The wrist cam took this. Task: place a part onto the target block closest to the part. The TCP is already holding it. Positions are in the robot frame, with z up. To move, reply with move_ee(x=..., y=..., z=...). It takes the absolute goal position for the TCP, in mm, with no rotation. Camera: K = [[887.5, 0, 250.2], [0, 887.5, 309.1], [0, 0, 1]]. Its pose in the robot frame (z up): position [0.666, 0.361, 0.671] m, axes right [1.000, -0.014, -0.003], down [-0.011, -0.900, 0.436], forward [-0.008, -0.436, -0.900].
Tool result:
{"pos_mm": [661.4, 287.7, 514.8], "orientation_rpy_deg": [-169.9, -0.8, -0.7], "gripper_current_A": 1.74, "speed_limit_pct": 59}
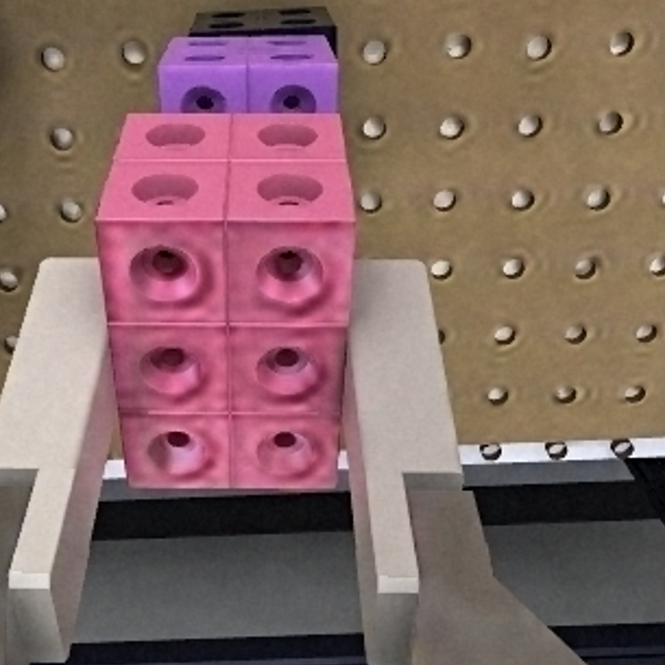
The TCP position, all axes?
[661.4, 287.7, 514.8]

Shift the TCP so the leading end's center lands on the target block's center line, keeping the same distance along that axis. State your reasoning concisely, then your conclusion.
Now at [661.4, 287.7, 514.8]
Move by [2.8, 2.3, 0.0]
x: 661.4 + 2.8 = 664.2
y: 287.7 + 2.3 = 290.0
z: 514.8 + 0.0 = 514.8
Answer: move_ee(x=664.2, y=290.0, z=514.8)

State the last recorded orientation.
[-169.9, -0.8, -0.7]
